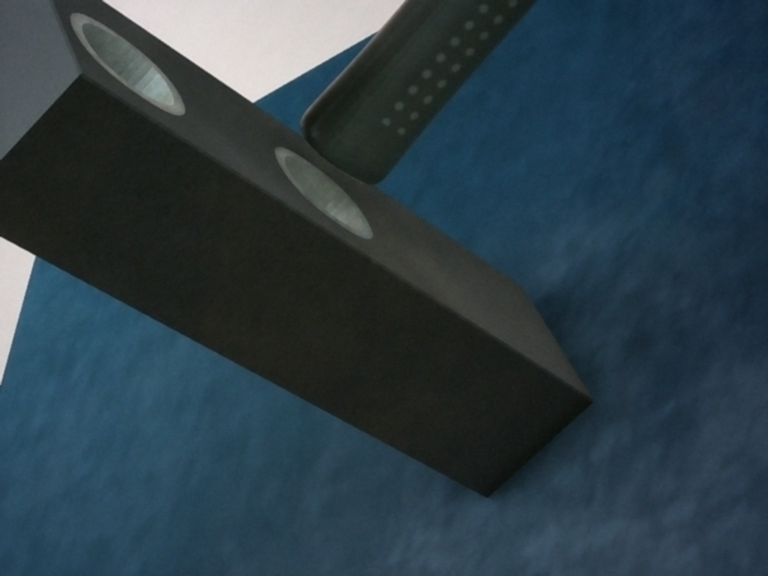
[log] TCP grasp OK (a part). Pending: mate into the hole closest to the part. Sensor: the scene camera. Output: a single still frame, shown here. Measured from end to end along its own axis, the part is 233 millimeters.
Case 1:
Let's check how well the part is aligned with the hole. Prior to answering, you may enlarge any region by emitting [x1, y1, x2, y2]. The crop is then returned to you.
[160, 0, 480, 320]
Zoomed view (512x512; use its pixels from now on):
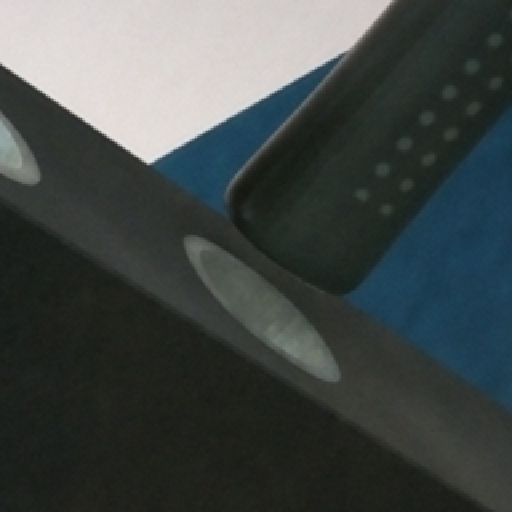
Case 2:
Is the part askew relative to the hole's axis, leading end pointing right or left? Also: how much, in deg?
4° right
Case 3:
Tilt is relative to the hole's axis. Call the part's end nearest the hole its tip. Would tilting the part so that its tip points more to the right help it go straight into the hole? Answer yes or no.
no
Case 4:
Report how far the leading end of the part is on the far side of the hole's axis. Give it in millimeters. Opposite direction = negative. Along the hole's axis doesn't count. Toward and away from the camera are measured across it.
-1.2
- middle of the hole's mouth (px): (262, 308)
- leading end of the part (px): (280, 250)
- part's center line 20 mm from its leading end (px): (373, 144)
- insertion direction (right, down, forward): [-0.69, 0.67, 0.26]
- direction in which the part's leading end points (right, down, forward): [-0.65, 0.71, 0.28]
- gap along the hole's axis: 8.0 mm
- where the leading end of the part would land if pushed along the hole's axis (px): (241, 290)
